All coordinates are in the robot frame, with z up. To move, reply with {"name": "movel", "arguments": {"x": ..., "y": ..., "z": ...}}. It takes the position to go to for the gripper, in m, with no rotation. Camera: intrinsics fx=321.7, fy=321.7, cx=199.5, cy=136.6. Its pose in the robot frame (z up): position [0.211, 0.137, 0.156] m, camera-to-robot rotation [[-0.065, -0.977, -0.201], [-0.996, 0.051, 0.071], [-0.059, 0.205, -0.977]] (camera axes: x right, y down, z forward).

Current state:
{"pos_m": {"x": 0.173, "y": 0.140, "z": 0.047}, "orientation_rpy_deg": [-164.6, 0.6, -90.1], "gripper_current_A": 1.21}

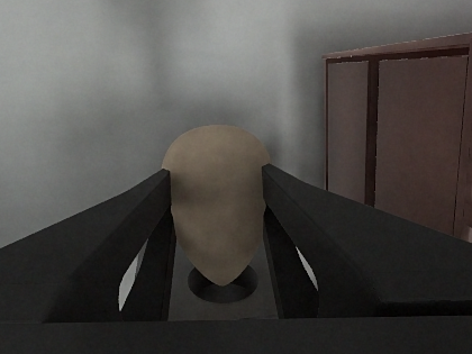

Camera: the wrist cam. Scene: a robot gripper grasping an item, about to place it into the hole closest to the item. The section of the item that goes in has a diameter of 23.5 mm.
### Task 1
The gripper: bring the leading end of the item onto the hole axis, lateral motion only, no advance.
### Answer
{"name": "movel", "arguments": {"x": 0.173, "y": 0.140, "z": 0.041}}
